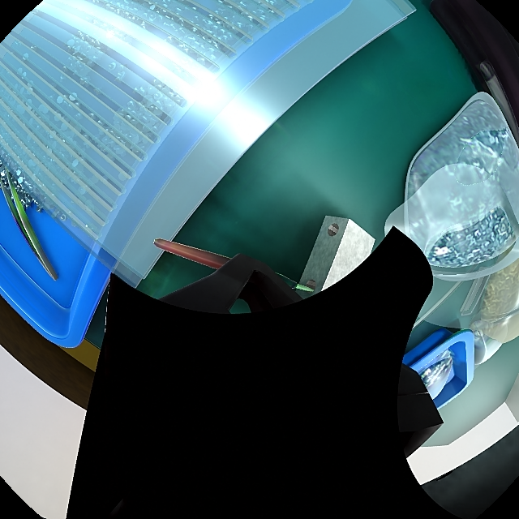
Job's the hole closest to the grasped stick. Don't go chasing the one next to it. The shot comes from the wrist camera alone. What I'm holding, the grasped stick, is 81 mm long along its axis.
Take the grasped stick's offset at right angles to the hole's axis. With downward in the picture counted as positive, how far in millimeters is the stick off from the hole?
+2 mm
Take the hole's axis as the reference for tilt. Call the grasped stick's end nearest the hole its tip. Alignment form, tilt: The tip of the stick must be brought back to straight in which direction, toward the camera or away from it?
The tip must be brought back 3° away from the camera.
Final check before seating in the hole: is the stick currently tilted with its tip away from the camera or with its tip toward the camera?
It is tilted with its tip 3° toward the camera.
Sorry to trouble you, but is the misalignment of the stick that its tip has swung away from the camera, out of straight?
No
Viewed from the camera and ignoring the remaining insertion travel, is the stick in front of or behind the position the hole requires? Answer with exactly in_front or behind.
in_front
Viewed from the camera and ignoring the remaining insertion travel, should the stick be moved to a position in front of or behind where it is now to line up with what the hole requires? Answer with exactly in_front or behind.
behind
